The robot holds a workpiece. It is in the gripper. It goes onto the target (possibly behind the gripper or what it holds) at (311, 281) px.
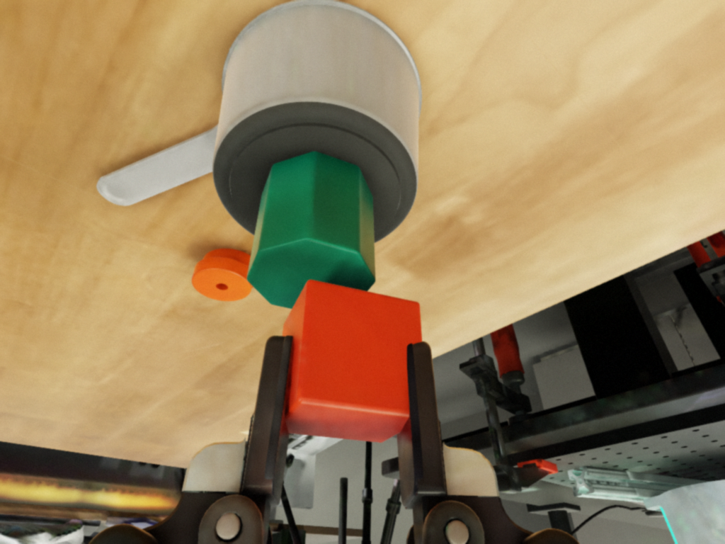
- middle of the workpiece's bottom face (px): [349, 312]
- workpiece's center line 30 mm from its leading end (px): [346, 414]
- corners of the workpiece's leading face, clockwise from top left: [307, 276], [421, 300], [381, 340], [283, 323]
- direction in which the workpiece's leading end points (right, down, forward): [0.01, -0.83, 0.56]
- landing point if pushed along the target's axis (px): [349, 282]
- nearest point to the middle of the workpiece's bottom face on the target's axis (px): [309, 311]
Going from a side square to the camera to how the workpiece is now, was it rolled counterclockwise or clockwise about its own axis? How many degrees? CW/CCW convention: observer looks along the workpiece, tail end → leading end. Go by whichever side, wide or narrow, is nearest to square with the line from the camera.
clockwise, 19.4 deg
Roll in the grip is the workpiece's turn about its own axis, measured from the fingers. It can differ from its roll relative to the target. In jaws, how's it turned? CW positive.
+17.0°
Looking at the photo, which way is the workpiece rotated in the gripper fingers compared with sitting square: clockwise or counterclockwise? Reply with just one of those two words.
clockwise
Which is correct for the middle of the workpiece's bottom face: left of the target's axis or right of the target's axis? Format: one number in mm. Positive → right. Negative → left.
11.7
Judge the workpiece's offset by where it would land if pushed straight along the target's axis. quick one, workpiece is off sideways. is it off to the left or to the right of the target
to the right
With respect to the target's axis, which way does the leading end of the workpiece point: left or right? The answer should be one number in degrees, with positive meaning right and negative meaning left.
0.6
